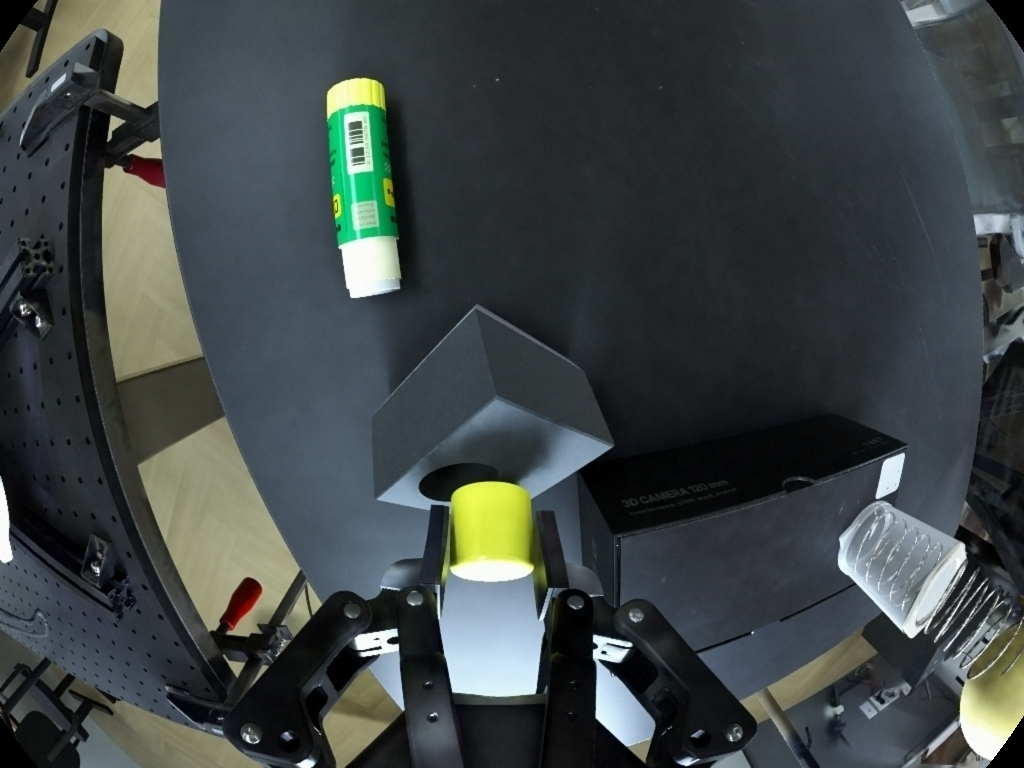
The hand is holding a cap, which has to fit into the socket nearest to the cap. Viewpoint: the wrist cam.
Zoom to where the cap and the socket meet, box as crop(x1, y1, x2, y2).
crop(360, 430, 570, 640)
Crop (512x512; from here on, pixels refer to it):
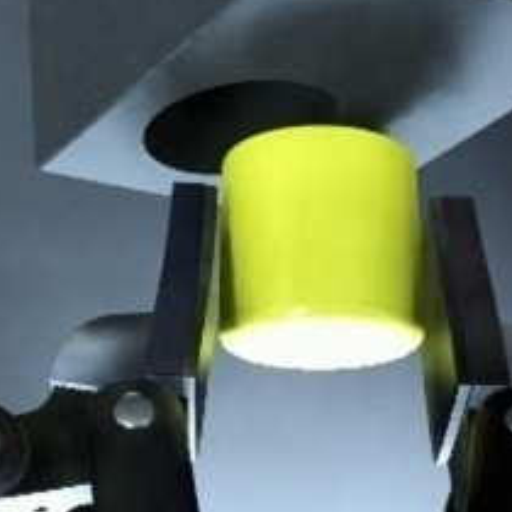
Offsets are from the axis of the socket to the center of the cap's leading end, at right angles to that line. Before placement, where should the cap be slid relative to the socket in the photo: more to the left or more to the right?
It should be slid more to the left.
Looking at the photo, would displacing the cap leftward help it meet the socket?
Yes
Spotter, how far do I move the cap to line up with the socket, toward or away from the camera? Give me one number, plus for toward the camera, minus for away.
+4.2 mm
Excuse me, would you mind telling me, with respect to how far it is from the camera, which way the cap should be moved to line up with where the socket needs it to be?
Nearer the camera
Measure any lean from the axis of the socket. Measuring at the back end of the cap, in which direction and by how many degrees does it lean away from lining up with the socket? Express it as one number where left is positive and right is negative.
+10.4°
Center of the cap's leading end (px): (319, 168)
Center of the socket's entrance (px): (243, 131)
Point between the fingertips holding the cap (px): (320, 236)
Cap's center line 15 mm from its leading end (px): (320, 256)
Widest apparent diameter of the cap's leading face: 193 px
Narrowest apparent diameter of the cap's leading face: 81 px
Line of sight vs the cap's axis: 64.9 degrees
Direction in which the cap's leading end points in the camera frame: [-0.03, -0.76, 0.65]
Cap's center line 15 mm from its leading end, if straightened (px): (338, 255)
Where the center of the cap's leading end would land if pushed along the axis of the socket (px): (311, 130)
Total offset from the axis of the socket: 11.5 mm
